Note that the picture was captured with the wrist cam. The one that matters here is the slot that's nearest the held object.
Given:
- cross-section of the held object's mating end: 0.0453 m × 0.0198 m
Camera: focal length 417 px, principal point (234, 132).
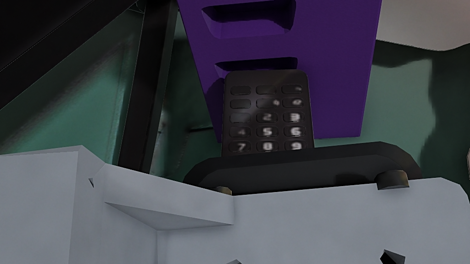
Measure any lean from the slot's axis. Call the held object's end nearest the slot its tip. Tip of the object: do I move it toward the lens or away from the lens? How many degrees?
Away from the lens, 4.2°
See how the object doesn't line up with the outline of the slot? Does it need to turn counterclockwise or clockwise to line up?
counterclockwise
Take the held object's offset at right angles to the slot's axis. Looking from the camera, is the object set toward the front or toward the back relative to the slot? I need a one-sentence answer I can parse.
It is set toward the back.
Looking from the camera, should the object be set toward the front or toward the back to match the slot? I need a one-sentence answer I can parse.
It should be set toward the front.
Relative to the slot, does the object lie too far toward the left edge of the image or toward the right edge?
It lies too far toward the right edge.
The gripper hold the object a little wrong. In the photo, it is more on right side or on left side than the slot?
Right side
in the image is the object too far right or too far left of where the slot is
too far right
